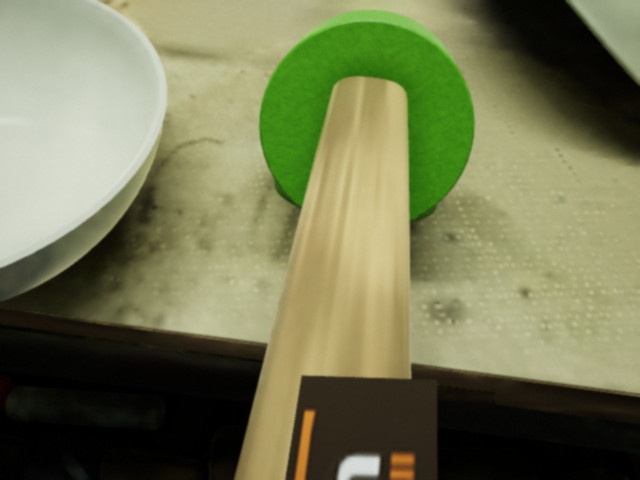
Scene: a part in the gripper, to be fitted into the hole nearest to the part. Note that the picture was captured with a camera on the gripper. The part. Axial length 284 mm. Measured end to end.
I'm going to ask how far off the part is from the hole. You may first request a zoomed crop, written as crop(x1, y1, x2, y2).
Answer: crop(200, 0, 480, 280)
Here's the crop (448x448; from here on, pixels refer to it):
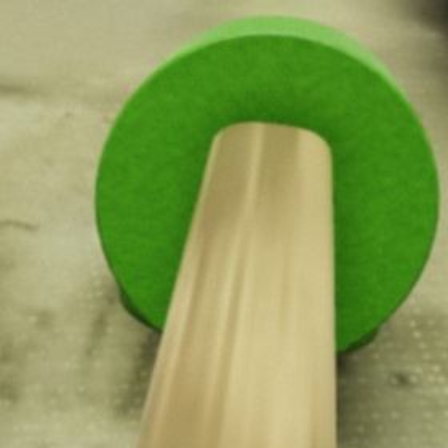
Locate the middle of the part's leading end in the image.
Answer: [269, 165]
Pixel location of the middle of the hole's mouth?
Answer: [264, 211]
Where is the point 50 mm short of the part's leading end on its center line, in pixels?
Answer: [253, 298]
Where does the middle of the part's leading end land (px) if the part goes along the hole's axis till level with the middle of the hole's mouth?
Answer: [270, 160]
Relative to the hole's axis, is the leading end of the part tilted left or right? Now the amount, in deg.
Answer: Right, 1 degree
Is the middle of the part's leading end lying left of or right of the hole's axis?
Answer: Right
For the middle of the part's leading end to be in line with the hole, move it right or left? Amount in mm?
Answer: Left, 0.8 mm
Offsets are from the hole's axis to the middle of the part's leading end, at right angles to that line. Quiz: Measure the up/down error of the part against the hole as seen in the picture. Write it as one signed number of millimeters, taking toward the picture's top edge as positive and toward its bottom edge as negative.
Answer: +9.6 mm
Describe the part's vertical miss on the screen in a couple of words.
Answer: Too far up
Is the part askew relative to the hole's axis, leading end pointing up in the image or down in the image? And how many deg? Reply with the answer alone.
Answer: Up, 9 degrees
